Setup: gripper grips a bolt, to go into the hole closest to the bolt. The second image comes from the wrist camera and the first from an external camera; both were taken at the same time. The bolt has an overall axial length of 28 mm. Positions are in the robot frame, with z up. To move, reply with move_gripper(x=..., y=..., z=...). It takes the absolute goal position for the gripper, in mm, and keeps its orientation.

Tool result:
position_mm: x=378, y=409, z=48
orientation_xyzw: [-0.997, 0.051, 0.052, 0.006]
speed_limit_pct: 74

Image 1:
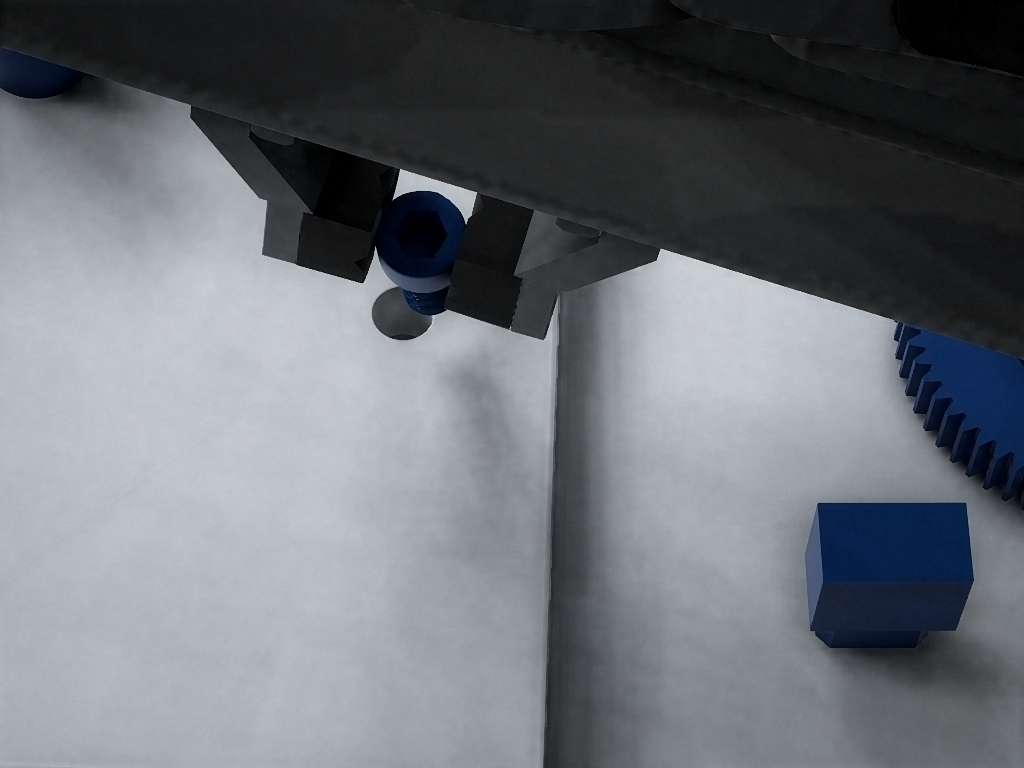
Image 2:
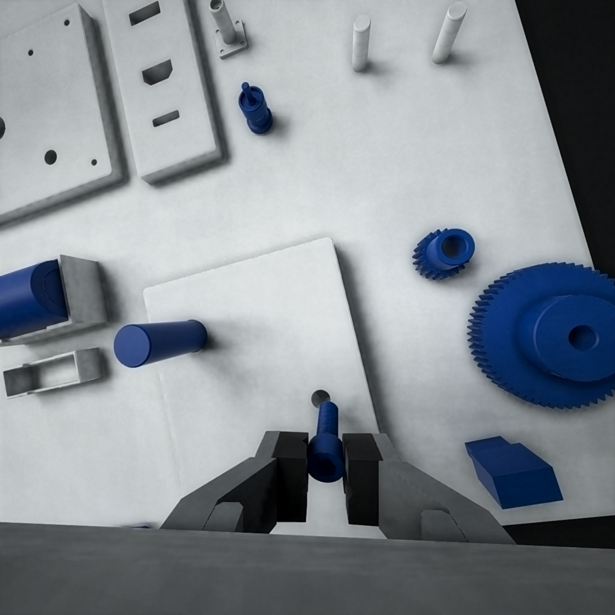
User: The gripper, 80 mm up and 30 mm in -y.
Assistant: move_gripper(x=378, y=379, z=128)
